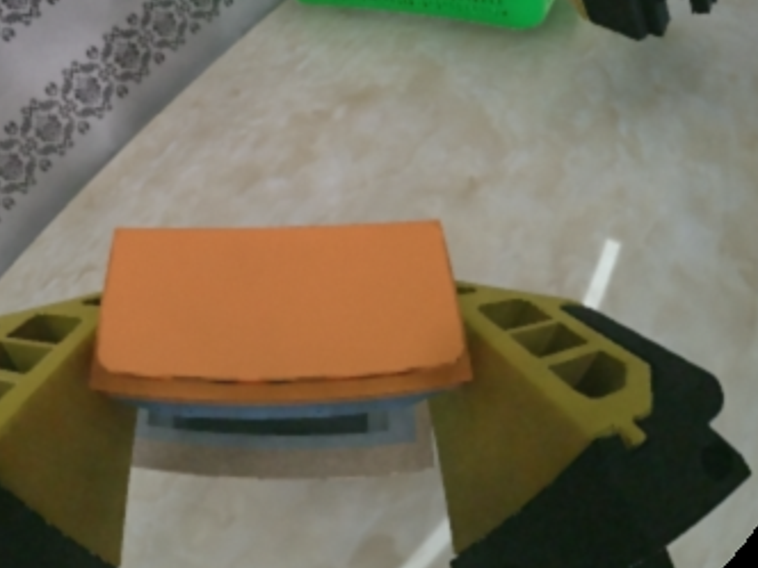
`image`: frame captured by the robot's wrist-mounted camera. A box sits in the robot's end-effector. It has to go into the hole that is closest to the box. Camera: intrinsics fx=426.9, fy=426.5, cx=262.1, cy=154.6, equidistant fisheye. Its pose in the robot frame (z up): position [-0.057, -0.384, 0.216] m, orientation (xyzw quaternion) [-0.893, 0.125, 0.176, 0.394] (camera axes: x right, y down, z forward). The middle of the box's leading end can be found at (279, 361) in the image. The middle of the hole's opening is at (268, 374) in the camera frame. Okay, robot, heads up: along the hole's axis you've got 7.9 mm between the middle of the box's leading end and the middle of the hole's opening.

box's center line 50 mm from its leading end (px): (279, 303)
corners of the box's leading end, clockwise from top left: (168, 307), (388, 301), (401, 409), (160, 414)
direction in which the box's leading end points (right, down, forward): [0.04, 0.63, 0.78]
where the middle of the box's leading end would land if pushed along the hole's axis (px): (279, 366)
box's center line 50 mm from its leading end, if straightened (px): (279, 306)
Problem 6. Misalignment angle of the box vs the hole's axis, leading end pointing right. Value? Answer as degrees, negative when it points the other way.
0
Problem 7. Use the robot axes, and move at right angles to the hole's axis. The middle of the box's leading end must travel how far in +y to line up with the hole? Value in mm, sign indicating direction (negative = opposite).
-2.0
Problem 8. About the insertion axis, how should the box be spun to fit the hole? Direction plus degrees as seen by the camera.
CW 2°
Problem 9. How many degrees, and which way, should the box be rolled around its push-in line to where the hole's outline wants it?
2° clockwise.
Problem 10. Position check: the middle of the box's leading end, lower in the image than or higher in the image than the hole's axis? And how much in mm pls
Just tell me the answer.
higher, 2.3 mm
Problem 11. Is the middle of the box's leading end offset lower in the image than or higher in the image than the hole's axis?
higher
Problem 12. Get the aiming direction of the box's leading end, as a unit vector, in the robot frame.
[-0.36, 0.17, -0.92]
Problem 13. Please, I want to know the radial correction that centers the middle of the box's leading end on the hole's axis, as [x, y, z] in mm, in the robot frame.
[-3.3, -2.0, 0.9]
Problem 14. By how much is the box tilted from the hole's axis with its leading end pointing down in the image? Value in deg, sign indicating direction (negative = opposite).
1
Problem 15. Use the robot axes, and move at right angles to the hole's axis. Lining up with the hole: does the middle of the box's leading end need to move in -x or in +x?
-x
